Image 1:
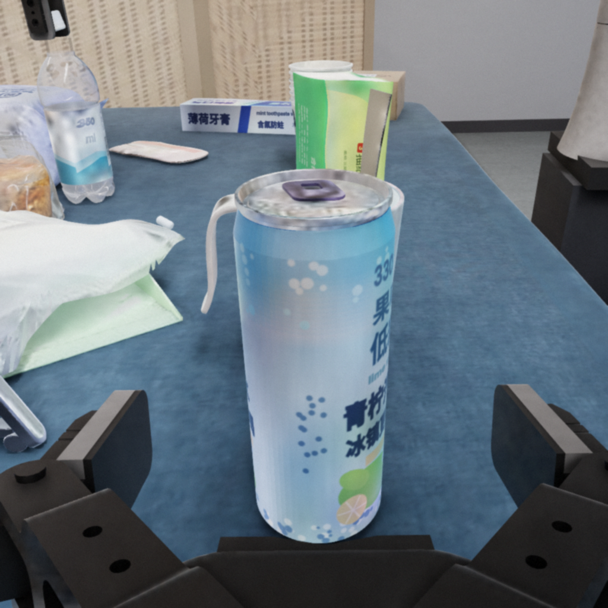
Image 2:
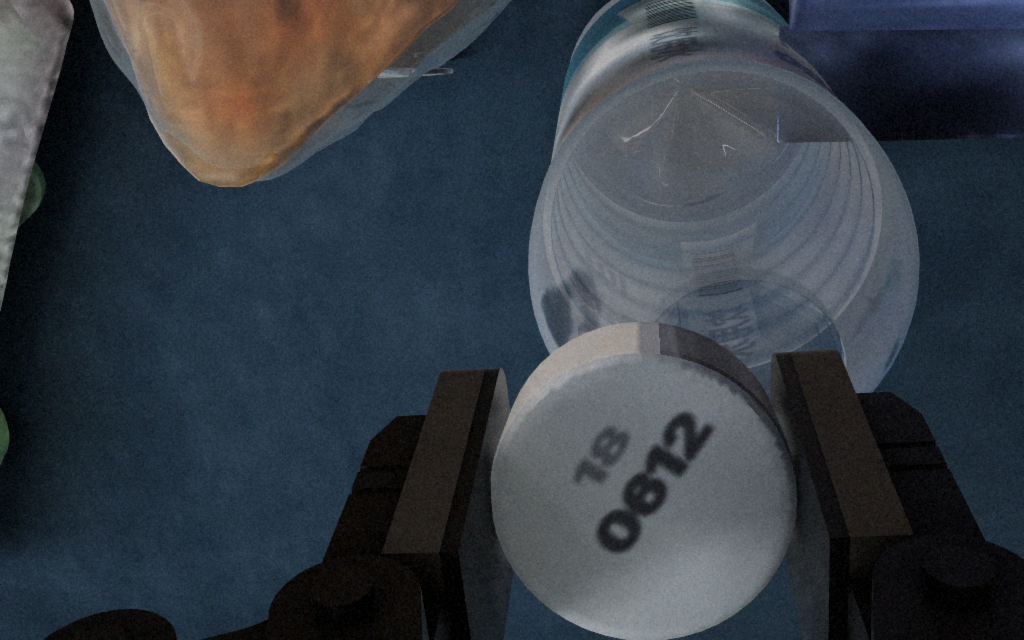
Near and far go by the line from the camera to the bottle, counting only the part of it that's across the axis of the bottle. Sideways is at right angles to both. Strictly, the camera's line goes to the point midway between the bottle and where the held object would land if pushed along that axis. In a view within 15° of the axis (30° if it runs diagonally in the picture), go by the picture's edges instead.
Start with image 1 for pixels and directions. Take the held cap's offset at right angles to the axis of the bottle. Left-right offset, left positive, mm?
5 mm
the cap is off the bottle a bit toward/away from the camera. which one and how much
toward, 11 mm
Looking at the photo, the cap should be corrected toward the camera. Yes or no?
No
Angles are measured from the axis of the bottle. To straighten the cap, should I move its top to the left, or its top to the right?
Top to the right
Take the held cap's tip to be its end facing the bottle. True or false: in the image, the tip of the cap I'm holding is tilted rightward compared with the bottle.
True
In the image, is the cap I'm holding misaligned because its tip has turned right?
Yes
